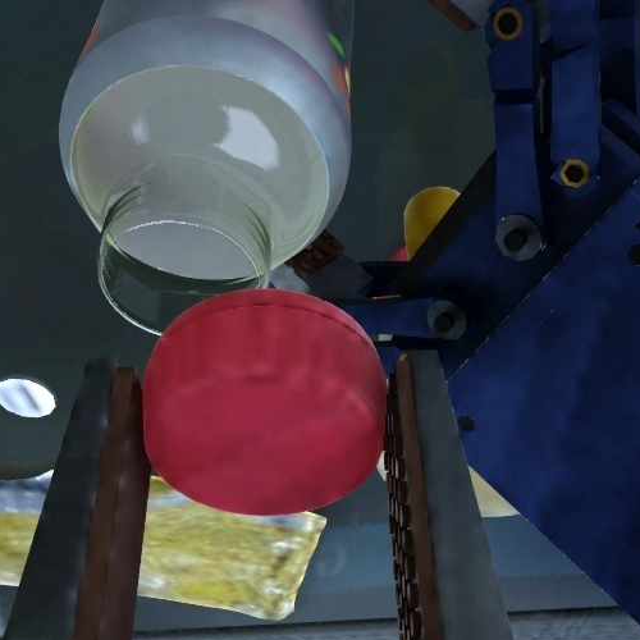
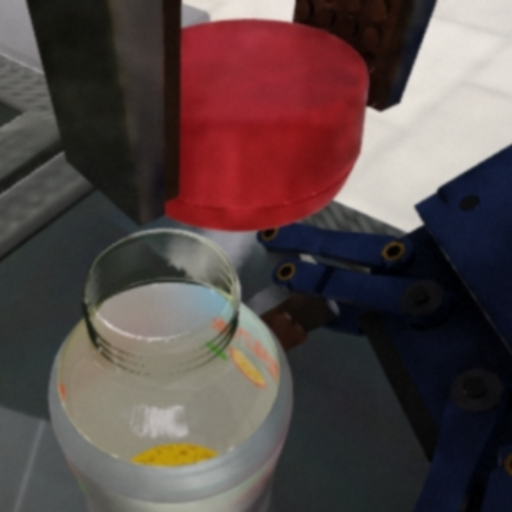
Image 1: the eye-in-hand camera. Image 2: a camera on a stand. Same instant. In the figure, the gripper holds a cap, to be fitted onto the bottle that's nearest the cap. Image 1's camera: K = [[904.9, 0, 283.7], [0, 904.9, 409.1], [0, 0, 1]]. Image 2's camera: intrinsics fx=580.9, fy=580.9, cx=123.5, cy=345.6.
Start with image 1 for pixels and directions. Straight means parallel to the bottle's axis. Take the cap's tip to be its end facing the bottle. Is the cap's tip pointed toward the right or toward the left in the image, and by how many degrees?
Toward the left, 3.3°
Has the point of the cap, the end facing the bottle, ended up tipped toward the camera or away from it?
Away from it
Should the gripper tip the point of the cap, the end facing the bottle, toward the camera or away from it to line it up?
Toward the camera
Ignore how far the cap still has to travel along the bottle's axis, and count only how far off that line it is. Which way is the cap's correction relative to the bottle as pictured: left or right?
Left
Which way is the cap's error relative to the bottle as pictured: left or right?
Right
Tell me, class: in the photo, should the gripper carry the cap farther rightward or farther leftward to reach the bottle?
It should carry it farther leftward.
